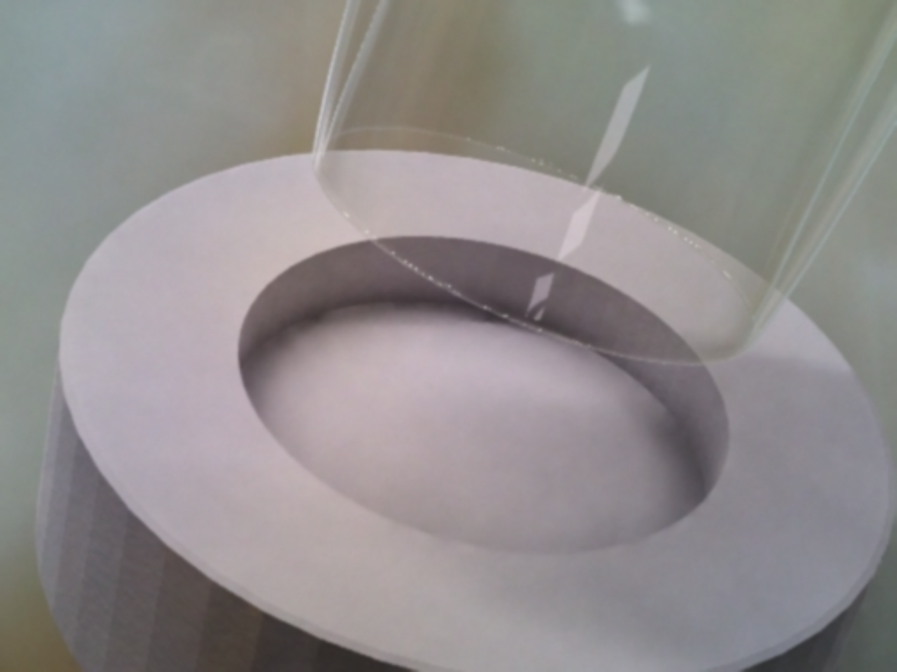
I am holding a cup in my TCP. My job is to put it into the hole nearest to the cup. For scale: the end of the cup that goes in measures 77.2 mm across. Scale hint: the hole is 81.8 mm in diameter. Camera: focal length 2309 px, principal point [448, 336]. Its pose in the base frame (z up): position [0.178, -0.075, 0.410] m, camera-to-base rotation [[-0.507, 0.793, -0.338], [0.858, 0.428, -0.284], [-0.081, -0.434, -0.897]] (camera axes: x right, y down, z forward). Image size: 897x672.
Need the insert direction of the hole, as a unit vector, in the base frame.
[0.53, 0.00, -0.85]
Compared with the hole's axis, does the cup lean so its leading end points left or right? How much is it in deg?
Left, 8 deg
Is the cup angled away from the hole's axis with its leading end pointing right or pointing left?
Left
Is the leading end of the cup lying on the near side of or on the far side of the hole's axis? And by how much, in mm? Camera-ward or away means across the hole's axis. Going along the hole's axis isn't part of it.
Near side, 8.0 mm
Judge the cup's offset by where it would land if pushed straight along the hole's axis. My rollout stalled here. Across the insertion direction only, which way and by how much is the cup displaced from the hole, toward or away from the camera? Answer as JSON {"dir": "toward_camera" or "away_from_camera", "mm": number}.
{"dir": "toward_camera", "mm": 8.0}
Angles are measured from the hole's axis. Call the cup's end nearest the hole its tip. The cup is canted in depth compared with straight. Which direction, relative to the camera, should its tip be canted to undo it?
Away from the camera
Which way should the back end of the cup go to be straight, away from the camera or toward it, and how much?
Toward the camera, 13 degrees.
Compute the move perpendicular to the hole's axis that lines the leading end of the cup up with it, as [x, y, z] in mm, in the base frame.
[-5.9, -4.2, -3.7]
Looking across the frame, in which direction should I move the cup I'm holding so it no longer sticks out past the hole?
To the left.
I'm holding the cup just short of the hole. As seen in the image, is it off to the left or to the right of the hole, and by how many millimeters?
To the right, 1.7 mm
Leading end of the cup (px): [536, 239]
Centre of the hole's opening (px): [486, 381]
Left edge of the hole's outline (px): [245, 315]
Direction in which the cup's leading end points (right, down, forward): [-0.36, 0.85, 0.38]
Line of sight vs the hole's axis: 54 deg
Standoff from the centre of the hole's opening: 34.2 mm
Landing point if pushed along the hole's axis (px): [489, 412]
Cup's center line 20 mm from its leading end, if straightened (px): [567, 129]
